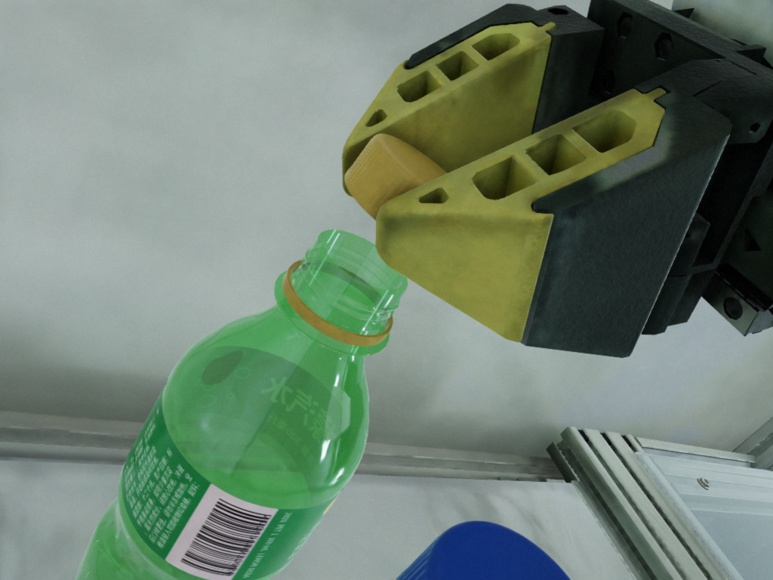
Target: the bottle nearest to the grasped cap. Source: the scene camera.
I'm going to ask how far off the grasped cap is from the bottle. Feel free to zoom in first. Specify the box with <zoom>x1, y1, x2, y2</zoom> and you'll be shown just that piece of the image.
<zoom>290, 120, 490, 320</zoom>
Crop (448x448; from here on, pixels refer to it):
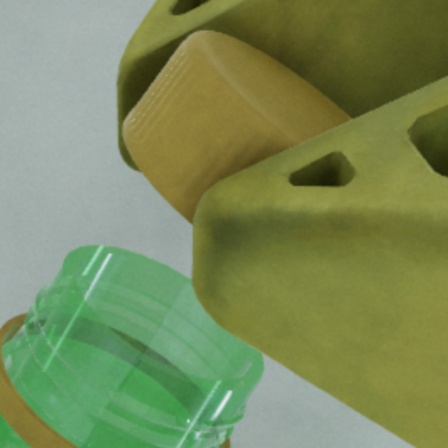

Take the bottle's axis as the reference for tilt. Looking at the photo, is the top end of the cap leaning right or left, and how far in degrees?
Right, 6°

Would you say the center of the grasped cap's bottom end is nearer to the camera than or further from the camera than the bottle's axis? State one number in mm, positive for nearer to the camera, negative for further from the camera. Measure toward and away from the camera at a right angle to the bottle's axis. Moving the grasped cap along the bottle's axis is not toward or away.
-8.2

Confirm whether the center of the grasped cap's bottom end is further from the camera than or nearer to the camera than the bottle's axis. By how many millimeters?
further, 8.2 mm

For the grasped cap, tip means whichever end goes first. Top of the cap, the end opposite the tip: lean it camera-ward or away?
Camera-ward

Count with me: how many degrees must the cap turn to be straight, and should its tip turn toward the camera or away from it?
2 degrees, away from the camera.

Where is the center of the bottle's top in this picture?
[165, 315]

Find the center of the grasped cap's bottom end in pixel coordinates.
[235, 203]

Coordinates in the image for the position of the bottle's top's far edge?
[189, 277]

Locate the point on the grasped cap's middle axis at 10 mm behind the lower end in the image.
[289, 132]

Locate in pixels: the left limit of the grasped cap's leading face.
[125, 119]

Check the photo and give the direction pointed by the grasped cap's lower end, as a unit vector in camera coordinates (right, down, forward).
[-0.58, 0.71, 0.40]

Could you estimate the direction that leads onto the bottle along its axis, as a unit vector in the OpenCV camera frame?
[-0.49, 0.75, 0.43]

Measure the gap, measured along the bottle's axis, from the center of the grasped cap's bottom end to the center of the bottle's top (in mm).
12.2 mm

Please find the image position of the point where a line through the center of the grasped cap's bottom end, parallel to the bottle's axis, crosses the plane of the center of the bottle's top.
[181, 290]
